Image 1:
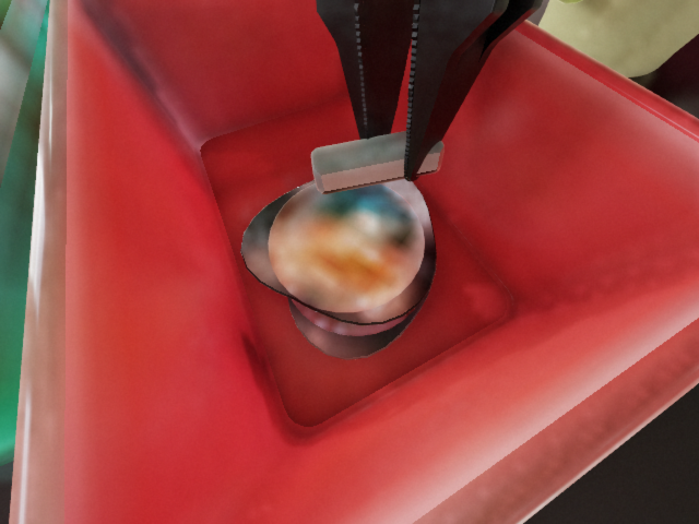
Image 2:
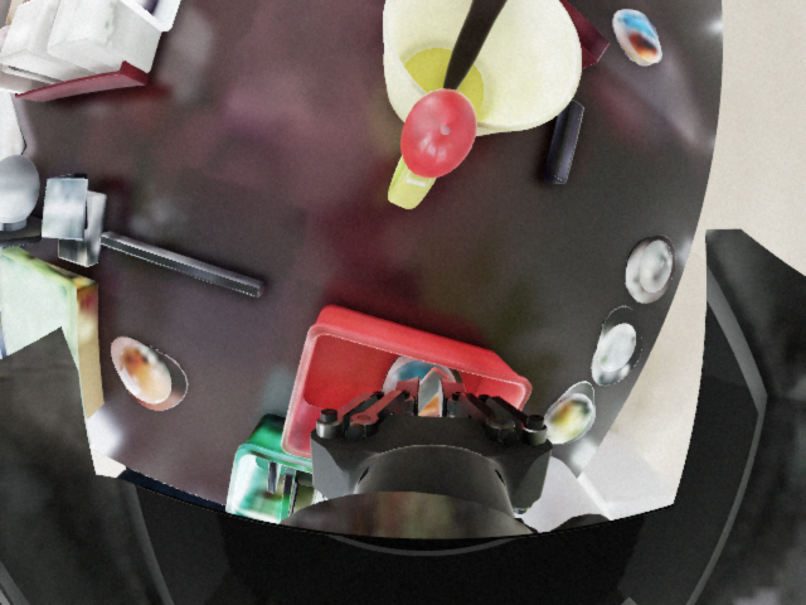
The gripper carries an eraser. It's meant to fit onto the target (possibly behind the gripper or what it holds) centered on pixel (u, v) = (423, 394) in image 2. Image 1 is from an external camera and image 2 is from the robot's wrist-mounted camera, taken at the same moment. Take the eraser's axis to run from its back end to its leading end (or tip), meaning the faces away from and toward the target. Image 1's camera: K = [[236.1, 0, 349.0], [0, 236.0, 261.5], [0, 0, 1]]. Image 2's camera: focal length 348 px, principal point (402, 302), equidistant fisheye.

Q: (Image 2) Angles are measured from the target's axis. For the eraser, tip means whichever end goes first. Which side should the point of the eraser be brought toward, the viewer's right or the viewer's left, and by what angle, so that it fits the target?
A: The viewer's left, 10°
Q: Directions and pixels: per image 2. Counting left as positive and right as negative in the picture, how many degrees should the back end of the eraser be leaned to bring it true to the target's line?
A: -10°
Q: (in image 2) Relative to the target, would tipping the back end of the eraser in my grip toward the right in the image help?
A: Yes
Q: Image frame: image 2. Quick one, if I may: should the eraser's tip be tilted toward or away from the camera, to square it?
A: Toward
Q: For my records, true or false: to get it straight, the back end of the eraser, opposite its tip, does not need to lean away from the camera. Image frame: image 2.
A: False
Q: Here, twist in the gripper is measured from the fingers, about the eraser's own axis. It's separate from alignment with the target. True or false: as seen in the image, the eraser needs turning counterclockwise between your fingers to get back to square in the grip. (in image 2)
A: True
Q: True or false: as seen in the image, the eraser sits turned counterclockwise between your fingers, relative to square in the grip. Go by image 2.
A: False
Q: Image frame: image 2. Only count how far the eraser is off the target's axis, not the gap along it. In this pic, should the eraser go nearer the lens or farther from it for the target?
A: Farther
